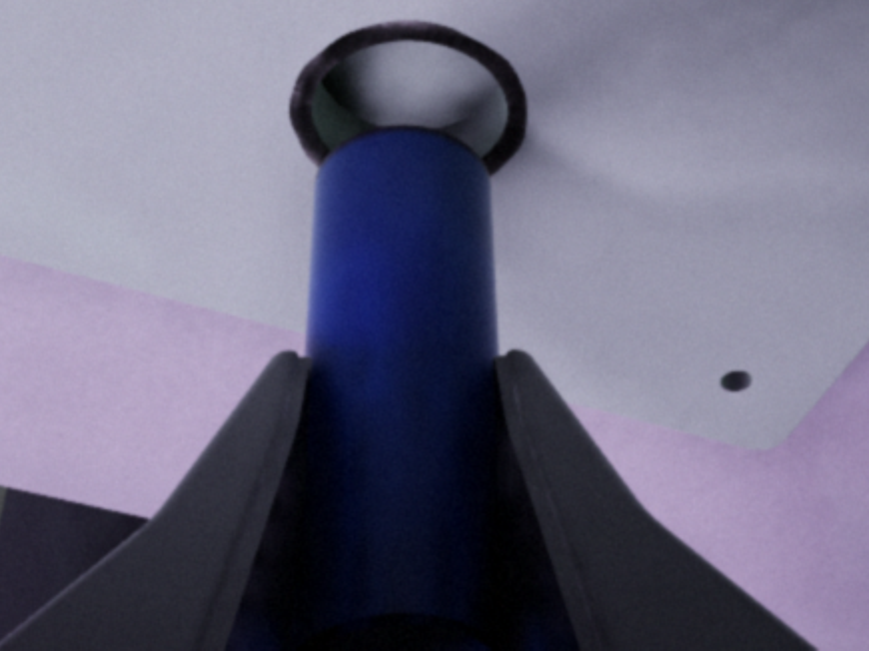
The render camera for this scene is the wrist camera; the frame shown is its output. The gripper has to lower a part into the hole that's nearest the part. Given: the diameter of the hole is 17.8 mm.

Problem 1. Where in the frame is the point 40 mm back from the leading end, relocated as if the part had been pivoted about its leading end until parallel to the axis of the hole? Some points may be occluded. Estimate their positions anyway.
[393, 565]

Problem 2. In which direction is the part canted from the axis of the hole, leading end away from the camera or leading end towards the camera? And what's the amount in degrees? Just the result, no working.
0 deg

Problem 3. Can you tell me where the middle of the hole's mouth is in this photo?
[409, 115]

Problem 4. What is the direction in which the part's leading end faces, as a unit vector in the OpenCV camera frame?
[-0.05, -0.65, 0.76]

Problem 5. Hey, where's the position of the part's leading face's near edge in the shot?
[404, 121]

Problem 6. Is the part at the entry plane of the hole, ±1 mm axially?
no

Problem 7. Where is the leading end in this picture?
[403, 186]

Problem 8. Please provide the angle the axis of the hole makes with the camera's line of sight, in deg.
42 deg

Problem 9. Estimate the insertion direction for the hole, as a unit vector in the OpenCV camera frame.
[-0.04, -0.66, 0.75]

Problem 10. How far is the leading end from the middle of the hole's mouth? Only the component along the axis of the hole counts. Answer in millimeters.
6 mm

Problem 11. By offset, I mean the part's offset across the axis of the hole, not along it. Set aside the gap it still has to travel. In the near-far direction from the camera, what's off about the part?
It's too far from the camera.

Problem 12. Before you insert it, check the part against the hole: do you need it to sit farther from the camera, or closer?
Closer

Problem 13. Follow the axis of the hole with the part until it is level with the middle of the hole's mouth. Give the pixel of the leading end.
[404, 138]

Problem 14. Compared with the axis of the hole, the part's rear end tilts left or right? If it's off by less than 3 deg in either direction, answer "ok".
ok

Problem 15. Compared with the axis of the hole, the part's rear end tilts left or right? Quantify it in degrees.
right, 1 deg

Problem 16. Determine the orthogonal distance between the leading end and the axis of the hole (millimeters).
3 mm
